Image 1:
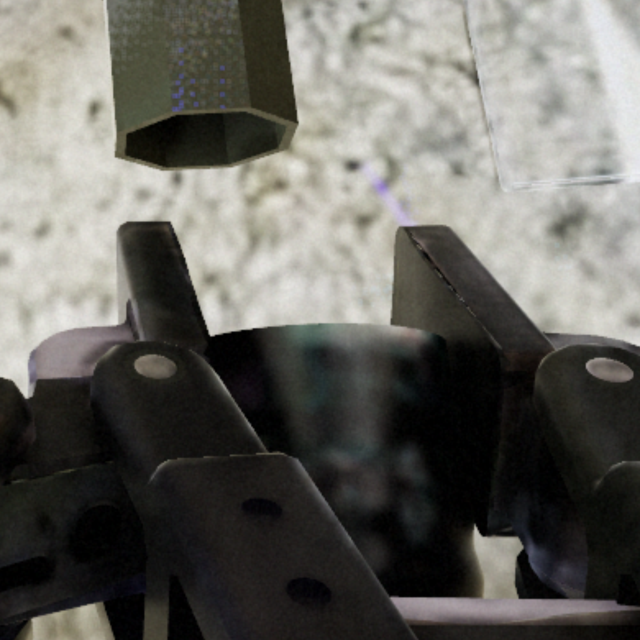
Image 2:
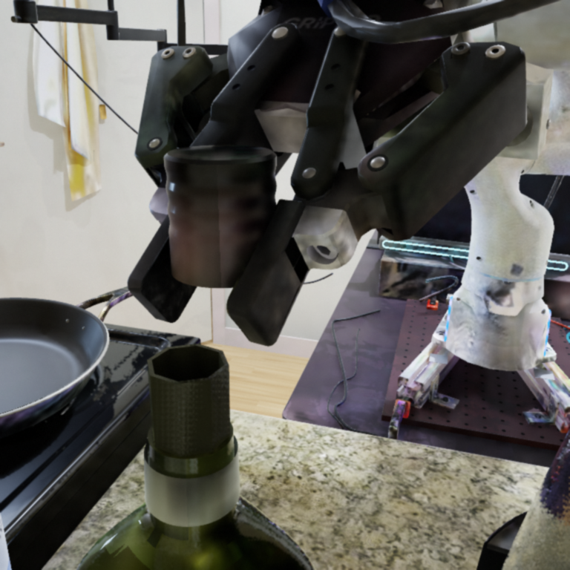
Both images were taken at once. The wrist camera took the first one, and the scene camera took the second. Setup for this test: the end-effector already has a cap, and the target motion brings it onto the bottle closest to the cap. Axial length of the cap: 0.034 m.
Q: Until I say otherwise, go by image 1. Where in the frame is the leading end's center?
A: (310, 350)
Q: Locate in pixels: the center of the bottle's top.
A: (204, 141)
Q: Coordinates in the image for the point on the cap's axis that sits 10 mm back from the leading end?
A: (319, 437)
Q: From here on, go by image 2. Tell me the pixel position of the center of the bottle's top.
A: (187, 362)
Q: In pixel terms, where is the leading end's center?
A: (224, 269)
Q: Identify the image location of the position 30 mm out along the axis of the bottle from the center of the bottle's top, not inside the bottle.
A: (183, 271)
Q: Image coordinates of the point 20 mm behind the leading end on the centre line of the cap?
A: (222, 202)
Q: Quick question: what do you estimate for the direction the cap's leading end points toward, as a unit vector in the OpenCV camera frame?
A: [0.00, 0.94, 0.35]
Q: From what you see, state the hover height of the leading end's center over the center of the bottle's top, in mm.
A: 30
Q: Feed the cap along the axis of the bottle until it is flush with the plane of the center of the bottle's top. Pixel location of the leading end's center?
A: (226, 359)
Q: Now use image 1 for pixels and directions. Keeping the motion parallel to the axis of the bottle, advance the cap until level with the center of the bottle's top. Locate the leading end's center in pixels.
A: (279, 117)
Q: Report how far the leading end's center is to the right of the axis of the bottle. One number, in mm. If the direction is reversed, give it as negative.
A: 10
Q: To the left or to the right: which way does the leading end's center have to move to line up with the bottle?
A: left
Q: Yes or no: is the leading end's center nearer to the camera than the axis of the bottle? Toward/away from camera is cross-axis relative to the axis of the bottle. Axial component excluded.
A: yes
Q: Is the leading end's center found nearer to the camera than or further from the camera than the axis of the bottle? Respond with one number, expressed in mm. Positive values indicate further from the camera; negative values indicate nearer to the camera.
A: -6
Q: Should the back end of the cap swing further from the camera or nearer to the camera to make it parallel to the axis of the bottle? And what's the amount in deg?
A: 0.5° further
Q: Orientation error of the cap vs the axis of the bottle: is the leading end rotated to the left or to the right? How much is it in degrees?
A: 1.3° right
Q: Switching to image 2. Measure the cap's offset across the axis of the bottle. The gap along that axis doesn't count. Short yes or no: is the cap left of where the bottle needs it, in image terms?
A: No
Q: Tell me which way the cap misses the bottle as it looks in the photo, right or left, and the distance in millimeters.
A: Right, 12 millimeters
